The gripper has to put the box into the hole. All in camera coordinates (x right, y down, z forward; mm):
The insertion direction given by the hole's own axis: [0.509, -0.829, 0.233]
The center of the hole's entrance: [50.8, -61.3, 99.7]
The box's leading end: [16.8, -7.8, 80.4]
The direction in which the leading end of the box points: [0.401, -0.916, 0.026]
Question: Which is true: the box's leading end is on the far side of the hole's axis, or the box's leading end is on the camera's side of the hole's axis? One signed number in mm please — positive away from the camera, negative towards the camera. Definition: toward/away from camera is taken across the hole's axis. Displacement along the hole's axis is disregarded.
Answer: -4.0
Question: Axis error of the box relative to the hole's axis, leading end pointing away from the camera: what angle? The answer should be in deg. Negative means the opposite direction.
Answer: -13
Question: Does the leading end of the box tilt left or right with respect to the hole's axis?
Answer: left
